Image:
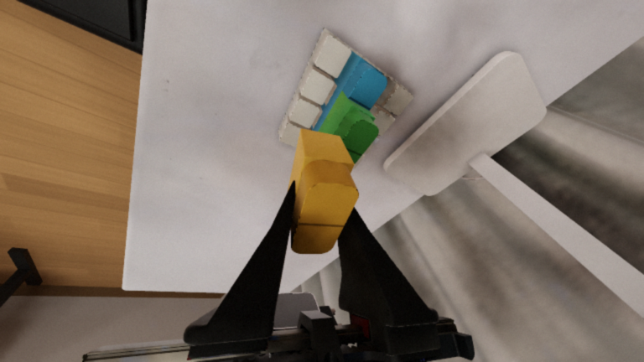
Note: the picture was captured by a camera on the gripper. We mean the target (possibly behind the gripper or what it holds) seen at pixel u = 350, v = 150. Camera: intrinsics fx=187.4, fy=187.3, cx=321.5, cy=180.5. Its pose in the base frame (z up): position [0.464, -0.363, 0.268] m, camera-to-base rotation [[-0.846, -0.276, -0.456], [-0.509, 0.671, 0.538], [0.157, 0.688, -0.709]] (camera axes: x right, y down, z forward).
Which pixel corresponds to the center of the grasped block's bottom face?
[311, 167]

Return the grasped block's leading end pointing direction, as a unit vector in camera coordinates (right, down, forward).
[-0.15, -0.62, 0.77]

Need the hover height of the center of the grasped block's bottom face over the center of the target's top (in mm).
23

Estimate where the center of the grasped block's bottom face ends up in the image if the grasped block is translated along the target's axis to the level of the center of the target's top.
[308, 151]

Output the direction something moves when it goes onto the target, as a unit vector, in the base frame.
[0.00, 0.00, -1.00]

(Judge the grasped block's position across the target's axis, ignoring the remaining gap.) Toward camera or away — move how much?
15 mm away from the camera.

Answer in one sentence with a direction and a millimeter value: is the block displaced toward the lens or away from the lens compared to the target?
It is displaced 15 mm toward the lens.

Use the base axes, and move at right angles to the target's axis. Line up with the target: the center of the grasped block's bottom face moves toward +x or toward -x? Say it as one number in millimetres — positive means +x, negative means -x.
-36

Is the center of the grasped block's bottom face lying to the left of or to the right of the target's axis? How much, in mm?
37 mm left

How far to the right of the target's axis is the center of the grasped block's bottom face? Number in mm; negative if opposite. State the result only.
-37

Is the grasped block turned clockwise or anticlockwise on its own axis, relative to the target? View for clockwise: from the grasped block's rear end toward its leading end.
anticlockwise

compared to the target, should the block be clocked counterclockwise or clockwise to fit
clockwise

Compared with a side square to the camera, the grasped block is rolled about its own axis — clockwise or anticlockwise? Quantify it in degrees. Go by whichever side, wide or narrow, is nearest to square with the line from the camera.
22° clockwise

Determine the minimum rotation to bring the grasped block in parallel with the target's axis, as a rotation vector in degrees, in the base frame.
[-5, -3, 0]

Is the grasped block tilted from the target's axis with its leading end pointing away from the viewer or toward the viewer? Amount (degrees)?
6° away

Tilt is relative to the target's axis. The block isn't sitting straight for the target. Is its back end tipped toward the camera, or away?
Toward
